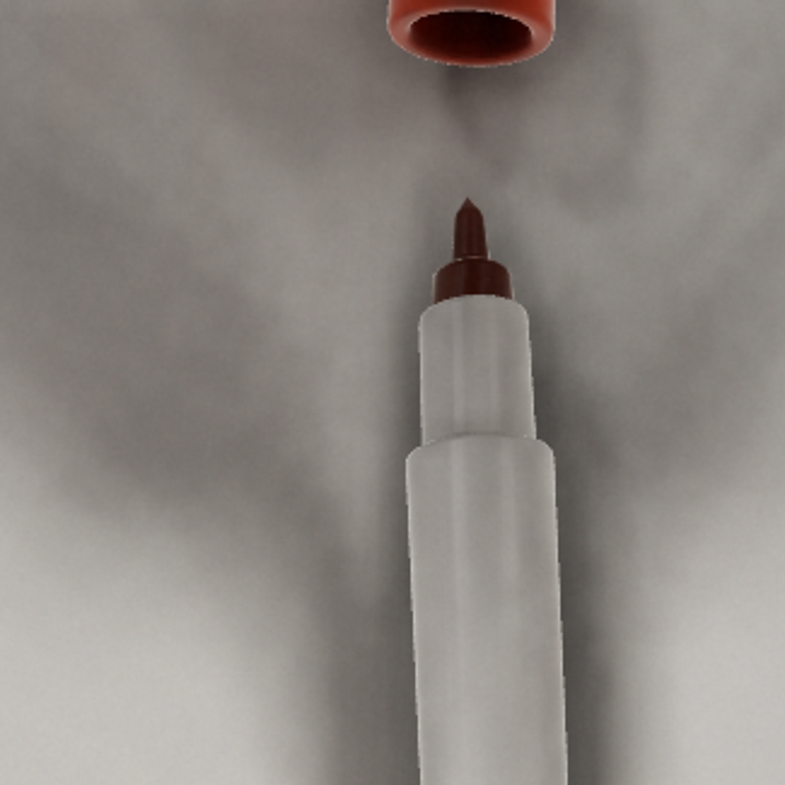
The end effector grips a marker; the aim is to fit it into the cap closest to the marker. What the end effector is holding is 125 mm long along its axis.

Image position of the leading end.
(467, 196)

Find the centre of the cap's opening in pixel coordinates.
(470, 37)

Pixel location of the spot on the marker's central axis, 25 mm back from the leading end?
(478, 445)

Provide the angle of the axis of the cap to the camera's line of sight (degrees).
70.9

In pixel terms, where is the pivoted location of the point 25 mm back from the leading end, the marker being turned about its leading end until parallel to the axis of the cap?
(457, 456)

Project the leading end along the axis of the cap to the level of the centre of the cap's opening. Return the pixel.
(474, 35)

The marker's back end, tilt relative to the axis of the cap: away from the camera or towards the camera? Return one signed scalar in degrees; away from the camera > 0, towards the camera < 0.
-12.8

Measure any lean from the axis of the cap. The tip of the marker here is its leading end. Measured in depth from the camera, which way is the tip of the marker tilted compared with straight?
Away from the camera

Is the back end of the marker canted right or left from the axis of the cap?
right

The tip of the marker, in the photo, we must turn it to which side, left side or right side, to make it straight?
right
